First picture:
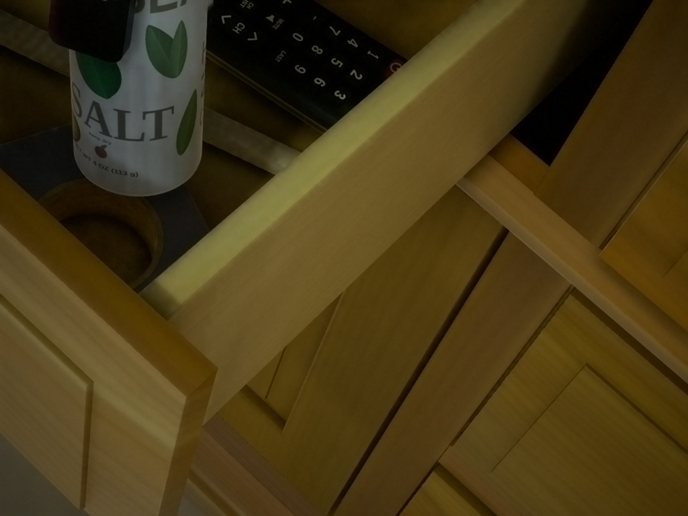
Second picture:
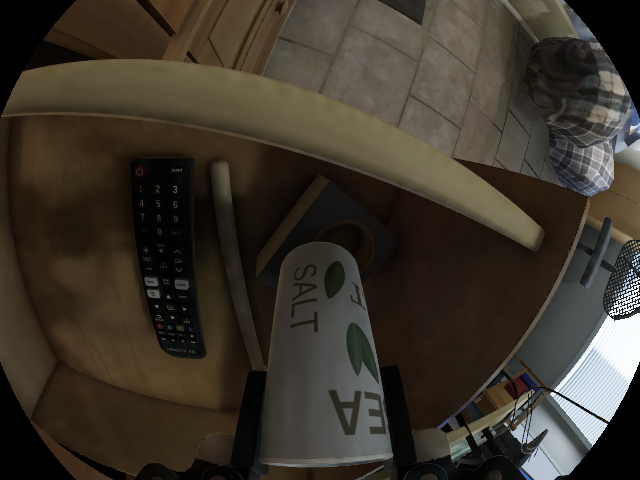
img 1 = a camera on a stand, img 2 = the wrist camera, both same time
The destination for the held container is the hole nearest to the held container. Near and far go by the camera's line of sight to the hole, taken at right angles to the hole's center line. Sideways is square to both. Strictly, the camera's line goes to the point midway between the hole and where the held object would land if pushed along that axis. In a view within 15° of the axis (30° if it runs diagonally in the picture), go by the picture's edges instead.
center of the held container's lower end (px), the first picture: (138, 155)
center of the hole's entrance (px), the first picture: (94, 236)
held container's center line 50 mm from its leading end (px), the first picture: (137, 30)
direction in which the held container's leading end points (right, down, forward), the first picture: [-0.11, 0.68, 0.73]
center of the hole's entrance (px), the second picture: (343, 253)
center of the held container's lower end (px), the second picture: (319, 271)
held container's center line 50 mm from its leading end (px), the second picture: (322, 357)
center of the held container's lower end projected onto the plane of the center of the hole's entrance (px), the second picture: (310, 252)
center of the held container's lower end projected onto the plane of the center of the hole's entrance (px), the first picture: (133, 193)

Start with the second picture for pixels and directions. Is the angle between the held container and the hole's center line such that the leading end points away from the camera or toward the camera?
toward

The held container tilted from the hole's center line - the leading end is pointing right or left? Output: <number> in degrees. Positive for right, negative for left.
14

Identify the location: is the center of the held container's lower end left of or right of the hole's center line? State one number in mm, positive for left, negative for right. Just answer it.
17

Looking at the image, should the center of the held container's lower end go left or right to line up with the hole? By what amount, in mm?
right, 17 mm

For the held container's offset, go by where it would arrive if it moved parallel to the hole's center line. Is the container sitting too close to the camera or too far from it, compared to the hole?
Too close

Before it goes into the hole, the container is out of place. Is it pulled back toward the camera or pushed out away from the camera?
Pulled back
